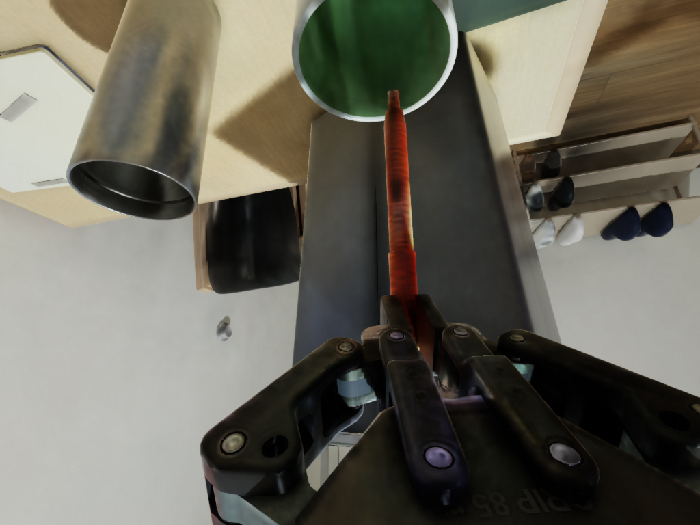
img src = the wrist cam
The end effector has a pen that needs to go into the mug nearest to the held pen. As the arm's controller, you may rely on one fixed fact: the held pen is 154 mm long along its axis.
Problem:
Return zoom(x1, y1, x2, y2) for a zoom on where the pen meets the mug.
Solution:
zoom(220, 0, 590, 370)
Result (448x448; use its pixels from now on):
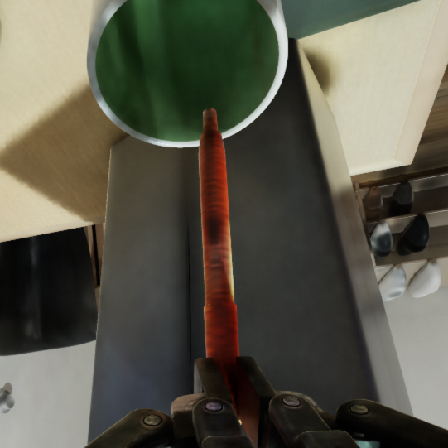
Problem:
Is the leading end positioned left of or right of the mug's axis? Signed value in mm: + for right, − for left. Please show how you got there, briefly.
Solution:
Leading end at (209, 112), mug at (186, 77)
Gap along the axis ≈ 3.5 mm
Pushed straight in, it lands at (209, 106)
Its miss has a component of 21.3 px right
Scale that way ≈ 2.26 px/mm
Offset = 21.3 / 2.26 = 9.4 mm
Answer: 9.4
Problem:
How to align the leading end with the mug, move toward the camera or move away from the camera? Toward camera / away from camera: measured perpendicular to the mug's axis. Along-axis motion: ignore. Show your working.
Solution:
Leading end at (209, 112), mug at (186, 77)
Gap along the axis ≈ 3.5 mm
Pushed straight in, it lands at (209, 106)
Its miss has a component of 32.1 px away from the camera
Scale that way ≈ 1.88 px/mm
Offset = 32.1 / 1.88 = 17.1 mm
Answer: Toward
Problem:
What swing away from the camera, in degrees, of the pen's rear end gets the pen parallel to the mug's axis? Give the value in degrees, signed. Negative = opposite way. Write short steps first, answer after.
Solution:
If it were straight, the pen would be seen about 44° from end-on
It's seen about 52° from end-on
Its rear end leans 52 - 44 = 8° away from the camera, so its leading end points toward the camera
Answer: -8
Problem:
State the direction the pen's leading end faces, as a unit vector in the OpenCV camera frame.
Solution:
[-0.02, -0.98, 0.22]
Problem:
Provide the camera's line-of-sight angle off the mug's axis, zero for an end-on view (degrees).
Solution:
40 degrees
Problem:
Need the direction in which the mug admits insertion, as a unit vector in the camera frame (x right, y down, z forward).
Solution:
[-0.01, -0.94, 0.35]
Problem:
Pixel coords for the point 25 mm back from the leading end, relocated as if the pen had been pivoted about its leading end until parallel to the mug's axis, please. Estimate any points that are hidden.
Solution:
(212, 156)
